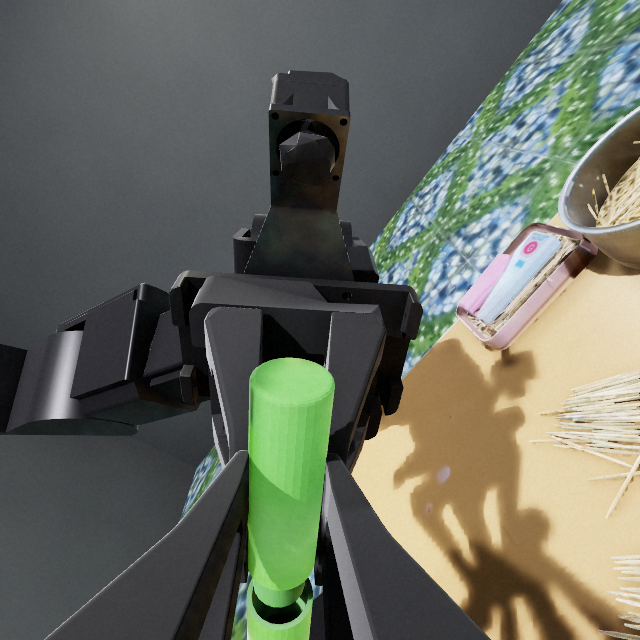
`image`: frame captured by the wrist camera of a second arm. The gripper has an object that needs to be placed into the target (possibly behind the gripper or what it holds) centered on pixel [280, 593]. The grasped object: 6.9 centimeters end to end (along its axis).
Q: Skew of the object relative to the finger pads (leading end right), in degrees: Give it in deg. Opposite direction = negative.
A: 0

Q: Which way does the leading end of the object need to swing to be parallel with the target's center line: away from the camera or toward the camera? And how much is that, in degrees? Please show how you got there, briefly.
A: Leading end at (279, 581)
50 mm back along its center line: (288, 443)
If it were straight, that would be at (285, 445)
The difference has a component of 2.5 px away from the camera
At about 2.91 px/mm, that's 2.5 / 2.91 = 0.9 mm
Its rear end leans asin(0.9 / 50) = 1° that way, so its leading end points toward the camera
=> 1 degree away

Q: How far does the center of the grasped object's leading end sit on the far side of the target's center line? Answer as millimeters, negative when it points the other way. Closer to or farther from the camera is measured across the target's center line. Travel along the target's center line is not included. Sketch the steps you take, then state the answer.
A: Leading end at (279, 581), target at (280, 593)
Gap along the axis ≈ 2.8 mm
Pushed straight in, it lands at (279, 587)
Its miss has a component of 6.4 px away from the camera
Scale that way ≈ 3.52 px/mm
Offset = 6.4 / 3.52 = 1.8 mm
=> 1.8

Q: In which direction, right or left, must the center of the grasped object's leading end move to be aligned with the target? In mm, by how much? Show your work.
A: Leading end at (279, 581), target at (280, 593)
Gap along the axis ≈ 2.8 mm
Pushed straight in, it lands at (279, 587)
Its miss has a component of 1.3 px left
Scale that way ≈ 3.48 px/mm
Offset = 1.3 / 3.48 = 0.4 mm
=> 0.4 mm right

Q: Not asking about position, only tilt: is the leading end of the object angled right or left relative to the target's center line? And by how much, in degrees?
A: 1 degree left

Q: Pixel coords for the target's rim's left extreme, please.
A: (251, 593)

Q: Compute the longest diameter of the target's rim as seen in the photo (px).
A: 58

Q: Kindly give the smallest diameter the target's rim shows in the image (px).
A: 55

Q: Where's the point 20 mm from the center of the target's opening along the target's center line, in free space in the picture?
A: (282, 546)

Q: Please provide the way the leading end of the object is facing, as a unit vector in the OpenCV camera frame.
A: [-0.08, 0.91, 0.40]

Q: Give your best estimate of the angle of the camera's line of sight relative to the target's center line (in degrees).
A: 32

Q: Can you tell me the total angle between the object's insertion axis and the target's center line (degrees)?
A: 1
